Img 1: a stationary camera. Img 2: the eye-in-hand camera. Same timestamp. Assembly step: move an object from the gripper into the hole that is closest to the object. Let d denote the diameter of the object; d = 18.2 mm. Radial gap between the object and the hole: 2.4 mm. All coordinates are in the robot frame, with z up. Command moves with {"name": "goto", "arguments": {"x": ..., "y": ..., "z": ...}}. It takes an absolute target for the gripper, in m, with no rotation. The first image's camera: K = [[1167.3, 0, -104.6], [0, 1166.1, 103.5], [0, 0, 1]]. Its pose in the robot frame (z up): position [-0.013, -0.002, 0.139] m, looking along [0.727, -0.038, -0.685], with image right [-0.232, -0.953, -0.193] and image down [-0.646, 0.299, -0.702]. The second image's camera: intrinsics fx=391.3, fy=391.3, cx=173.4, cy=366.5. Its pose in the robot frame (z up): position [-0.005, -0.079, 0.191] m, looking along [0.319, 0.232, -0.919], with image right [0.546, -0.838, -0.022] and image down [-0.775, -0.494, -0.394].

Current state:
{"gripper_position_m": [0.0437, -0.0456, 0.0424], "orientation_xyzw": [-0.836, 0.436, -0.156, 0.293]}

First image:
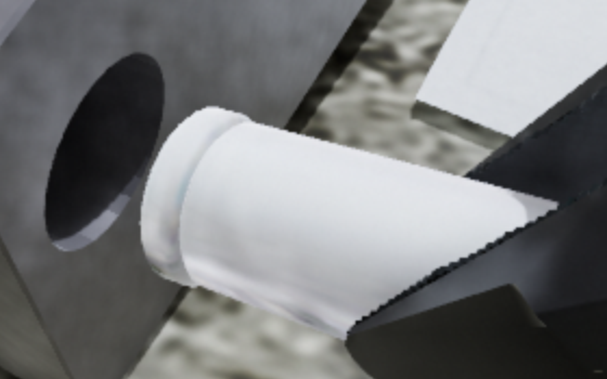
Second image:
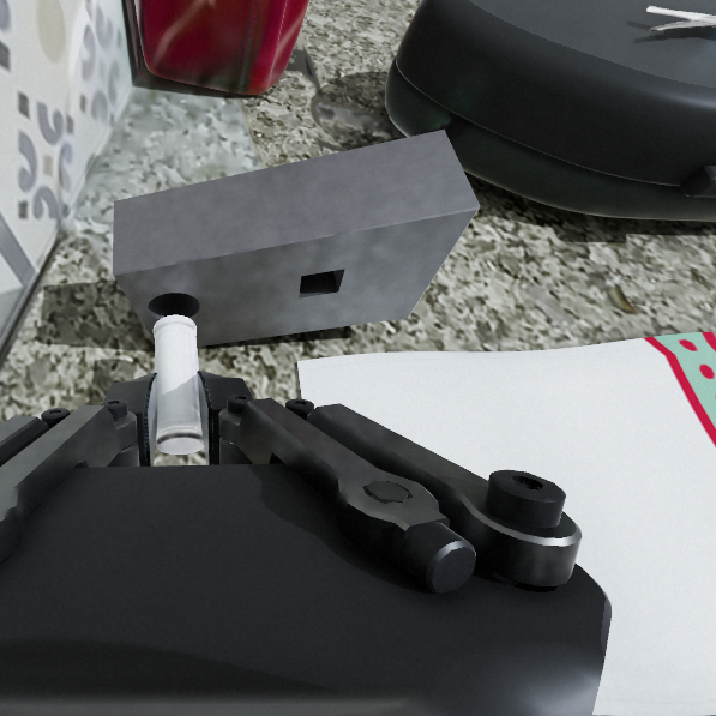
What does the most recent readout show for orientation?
[-0.836, 0.436, -0.156, 0.293]
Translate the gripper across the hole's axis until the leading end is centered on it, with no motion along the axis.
{"name": "goto", "arguments": {"x": 0.0437, "y": -0.0456, "z": 0.0428}}
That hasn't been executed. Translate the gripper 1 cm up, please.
{"name": "goto", "arguments": {"x": 0.0437, "y": -0.0456, "z": 0.0524}}
